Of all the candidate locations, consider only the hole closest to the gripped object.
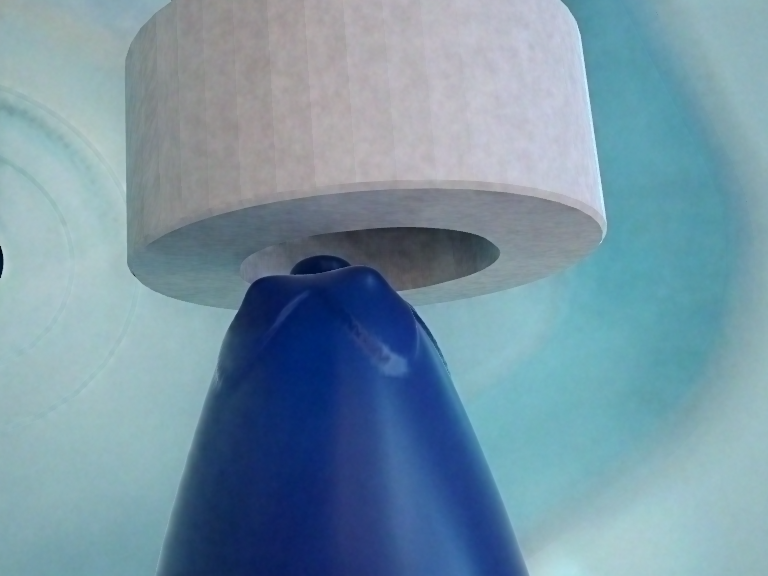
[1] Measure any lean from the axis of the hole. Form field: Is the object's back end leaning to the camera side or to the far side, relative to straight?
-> The back end leans 14° to the camera side.
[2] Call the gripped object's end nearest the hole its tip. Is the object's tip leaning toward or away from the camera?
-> It's leaning away from the camera.
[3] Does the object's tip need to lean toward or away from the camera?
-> It needs to lean toward the camera.
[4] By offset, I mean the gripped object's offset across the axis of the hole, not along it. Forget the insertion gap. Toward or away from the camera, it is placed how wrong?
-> Too much toward the camera
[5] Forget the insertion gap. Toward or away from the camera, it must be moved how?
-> Away from the camera
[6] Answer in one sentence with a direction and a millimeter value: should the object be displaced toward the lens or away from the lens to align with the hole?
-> It should be displaced 4 mm away from the lens.
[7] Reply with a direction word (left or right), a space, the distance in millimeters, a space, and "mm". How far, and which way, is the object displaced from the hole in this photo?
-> left 5 mm
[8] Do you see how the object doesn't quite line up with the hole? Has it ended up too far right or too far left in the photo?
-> It's ended up too far left.
